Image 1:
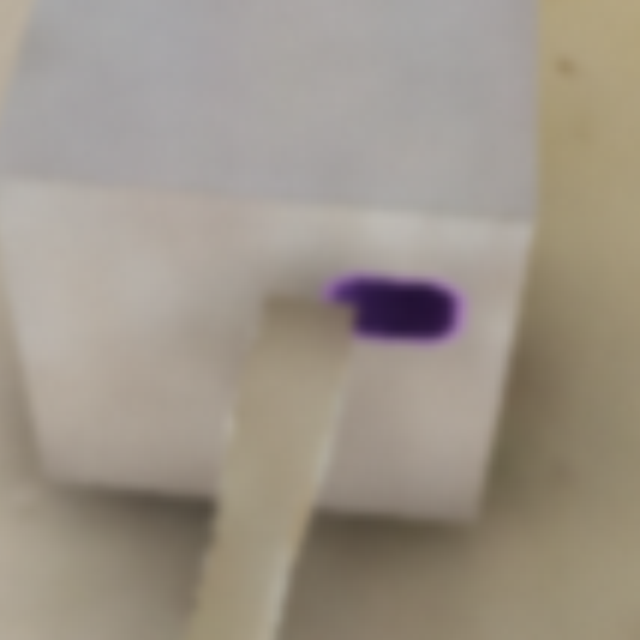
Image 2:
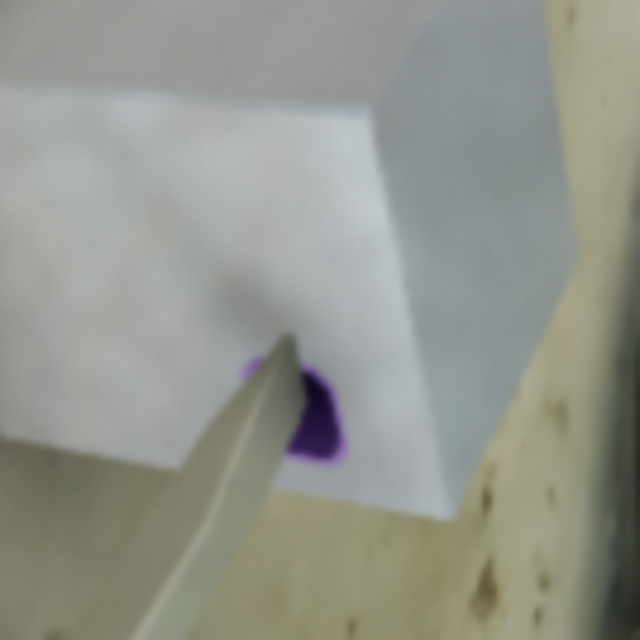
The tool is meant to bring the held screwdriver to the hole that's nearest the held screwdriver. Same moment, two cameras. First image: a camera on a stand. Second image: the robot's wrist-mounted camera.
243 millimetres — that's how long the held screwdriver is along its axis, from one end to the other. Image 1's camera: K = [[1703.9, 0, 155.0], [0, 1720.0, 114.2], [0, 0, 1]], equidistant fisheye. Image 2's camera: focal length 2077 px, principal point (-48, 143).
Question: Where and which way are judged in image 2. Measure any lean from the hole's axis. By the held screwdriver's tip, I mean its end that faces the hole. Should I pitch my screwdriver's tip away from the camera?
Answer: No.

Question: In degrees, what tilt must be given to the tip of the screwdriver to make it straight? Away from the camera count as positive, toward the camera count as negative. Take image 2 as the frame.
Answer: -5°

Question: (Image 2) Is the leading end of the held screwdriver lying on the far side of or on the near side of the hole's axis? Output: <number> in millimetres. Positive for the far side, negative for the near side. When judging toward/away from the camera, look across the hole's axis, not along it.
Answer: -7.1

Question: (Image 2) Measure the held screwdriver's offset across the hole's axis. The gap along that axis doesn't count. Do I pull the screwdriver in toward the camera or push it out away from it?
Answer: Push it out away from the camera, 7.1 mm.
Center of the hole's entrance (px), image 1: (393, 310)
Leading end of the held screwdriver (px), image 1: (311, 302)
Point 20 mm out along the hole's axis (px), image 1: (375, 513)
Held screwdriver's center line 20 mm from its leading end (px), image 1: (264, 501)
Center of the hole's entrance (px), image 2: (294, 412)
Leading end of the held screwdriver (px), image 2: (296, 369)
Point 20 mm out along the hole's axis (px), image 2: (203, 567)
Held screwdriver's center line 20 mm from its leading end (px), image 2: (206, 512)
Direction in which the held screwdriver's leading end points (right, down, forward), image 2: [0.48, -0.51, 0.71]
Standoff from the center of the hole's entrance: 1.6 mm
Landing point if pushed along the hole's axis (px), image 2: (303, 357)
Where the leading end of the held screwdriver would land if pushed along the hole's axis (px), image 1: (313, 287)
